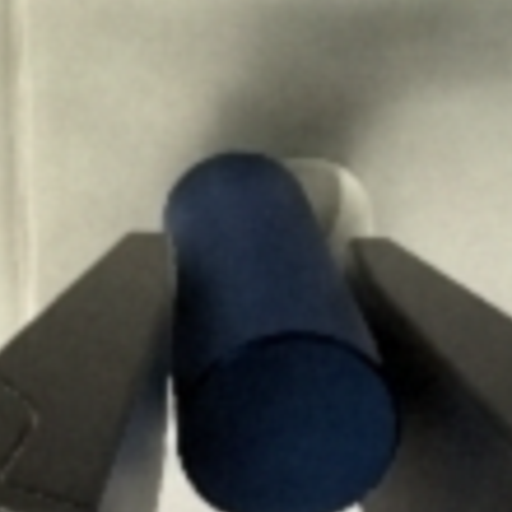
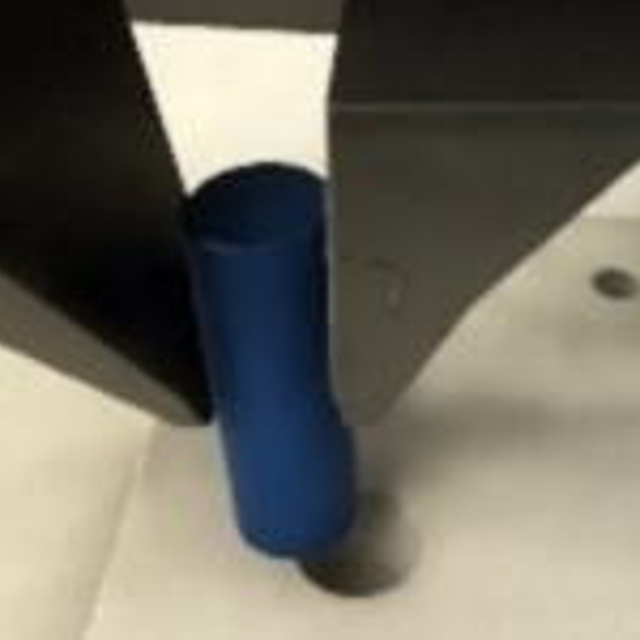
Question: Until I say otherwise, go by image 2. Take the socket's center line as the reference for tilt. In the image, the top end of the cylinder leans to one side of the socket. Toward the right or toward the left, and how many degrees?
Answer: Toward the left, 5°

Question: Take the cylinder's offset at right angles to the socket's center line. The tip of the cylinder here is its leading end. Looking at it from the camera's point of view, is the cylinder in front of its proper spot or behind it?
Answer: behind

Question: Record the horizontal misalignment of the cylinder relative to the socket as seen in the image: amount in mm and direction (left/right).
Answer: 7.9 mm left

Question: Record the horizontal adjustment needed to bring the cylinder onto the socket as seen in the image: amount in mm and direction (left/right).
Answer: 7.9 mm right

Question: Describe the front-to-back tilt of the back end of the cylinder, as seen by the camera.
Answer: Leaning toward the camera

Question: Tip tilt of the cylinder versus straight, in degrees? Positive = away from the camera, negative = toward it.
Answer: +3°

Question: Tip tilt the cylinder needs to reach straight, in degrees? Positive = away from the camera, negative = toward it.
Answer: -3°
